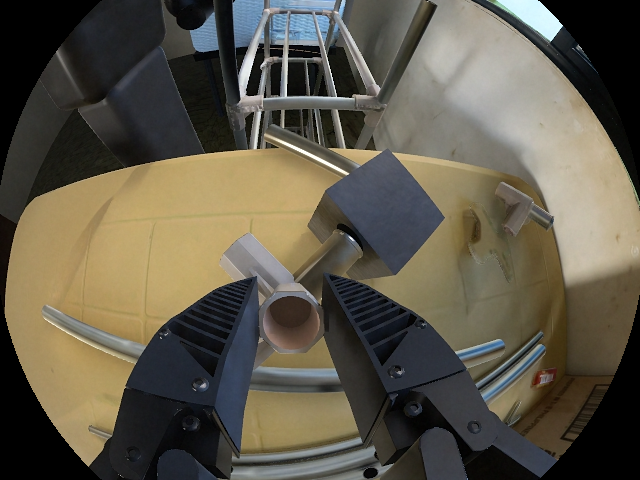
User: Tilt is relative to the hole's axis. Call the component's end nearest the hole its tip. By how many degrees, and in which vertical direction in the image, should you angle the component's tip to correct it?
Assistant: 6° down

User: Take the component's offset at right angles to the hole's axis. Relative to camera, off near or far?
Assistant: Near

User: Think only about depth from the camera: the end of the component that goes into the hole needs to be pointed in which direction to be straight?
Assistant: Away from the camera

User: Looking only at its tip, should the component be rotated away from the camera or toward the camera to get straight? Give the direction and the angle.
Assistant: Away from the camera, 7°

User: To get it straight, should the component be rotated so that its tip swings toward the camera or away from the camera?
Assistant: Away from the camera
